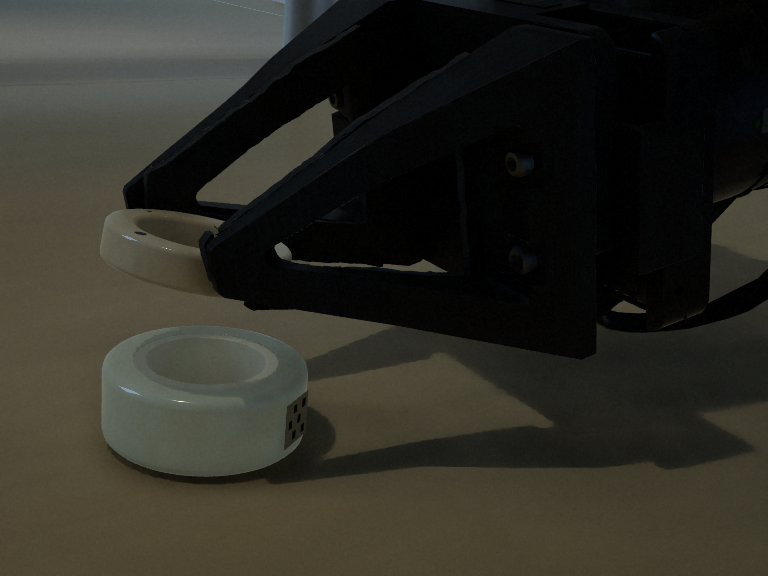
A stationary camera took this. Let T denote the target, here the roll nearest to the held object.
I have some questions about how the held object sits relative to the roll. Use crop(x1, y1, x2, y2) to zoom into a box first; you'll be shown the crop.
crop(0, 120, 390, 510)
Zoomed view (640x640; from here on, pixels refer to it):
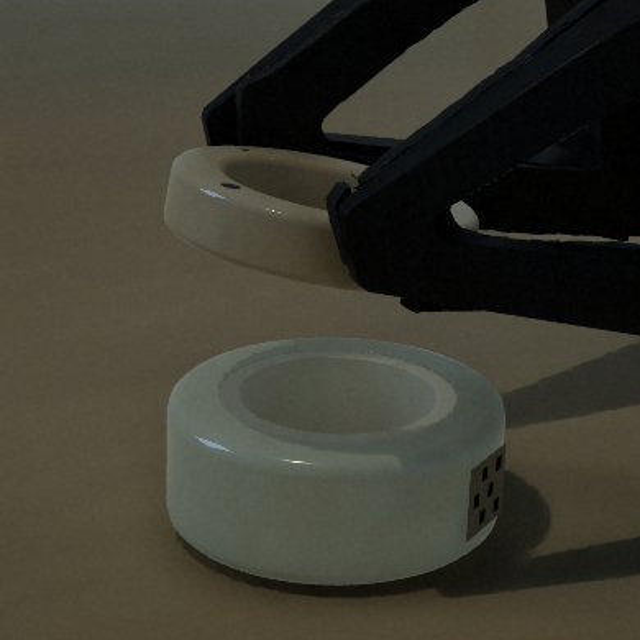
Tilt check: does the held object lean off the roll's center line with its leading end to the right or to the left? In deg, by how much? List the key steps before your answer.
Leading end at [317, 247]
10 mm back along its center line: [332, 172]
If it were straight, that would be at [320, 171]
The difference has a component of 12.5 px to the right
At about 8.09 px/mm, that's 12.5 / 8.09 = 1.5 mm
Its upper end leans asin(1.5 / 10) = 9° that way, so its leading end points to the left
Answer: left, 9°
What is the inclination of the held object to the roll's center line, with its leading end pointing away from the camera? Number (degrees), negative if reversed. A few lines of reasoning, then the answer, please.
Leading end at [317, 247]
10 mm back along its center line: [332, 172]
If it were straight, that would be at [320, 171]
The difference has a component of 1.7 px further from the camera
At about 2.22 px/mm, that's 1.7 / 2.22 = 0.8 mm
Its upper end leans asin(0.8 / 10) = 5° that way, so its leading end points nearer to the camera
Answer: -5
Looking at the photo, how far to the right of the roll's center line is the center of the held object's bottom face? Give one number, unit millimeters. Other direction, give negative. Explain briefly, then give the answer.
Leading end at [317, 247], roll at [339, 393]
Gap along the axis ≈ 20.7 mm
Pushed straight on, it lands at [312, 398]
Its miss has a component of 26.7 px to the left
Scale that way ≈ 7.73 px/mm
Offset = 26.7 / 7.73 = 3.5 mm
Answer: -3.5
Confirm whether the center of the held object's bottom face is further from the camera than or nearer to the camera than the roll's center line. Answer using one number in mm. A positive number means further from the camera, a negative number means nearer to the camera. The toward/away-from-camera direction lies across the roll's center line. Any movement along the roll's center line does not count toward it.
-1.8
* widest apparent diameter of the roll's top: 335 px
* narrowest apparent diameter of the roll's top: 129 px
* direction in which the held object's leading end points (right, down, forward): [-0.23, 0.95, 0.22]
